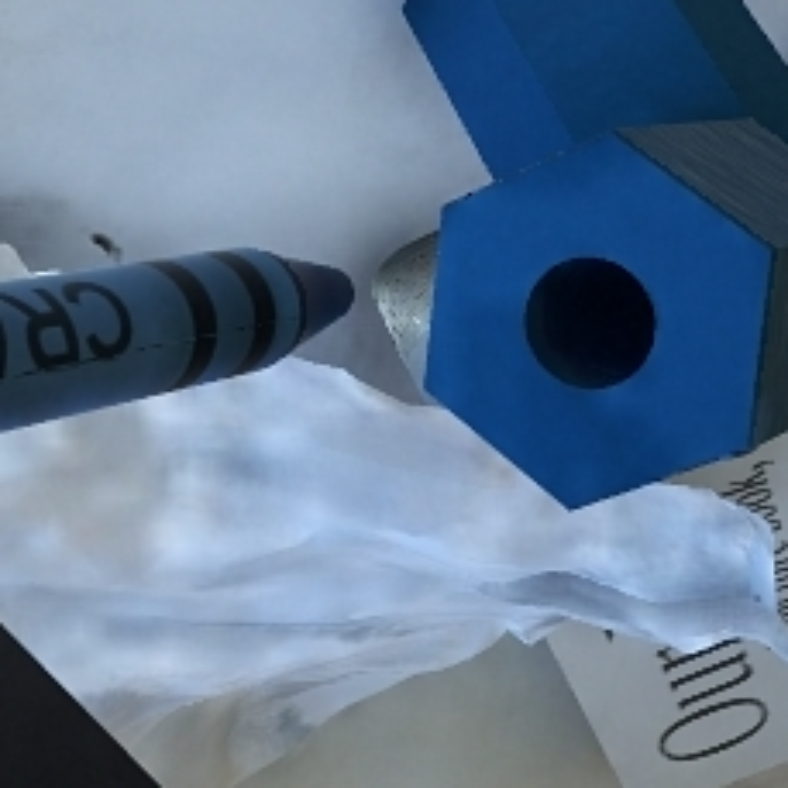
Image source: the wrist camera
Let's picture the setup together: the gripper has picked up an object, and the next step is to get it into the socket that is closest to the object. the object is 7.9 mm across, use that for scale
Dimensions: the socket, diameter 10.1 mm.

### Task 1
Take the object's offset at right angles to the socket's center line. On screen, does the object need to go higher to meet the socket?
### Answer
No
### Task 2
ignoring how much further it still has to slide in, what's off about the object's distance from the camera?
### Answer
it's too far
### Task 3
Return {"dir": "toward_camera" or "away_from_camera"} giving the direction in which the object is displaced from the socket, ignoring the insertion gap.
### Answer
{"dir": "away_from_camera"}
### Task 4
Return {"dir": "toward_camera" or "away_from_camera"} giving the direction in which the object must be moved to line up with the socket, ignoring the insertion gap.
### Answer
{"dir": "toward_camera"}
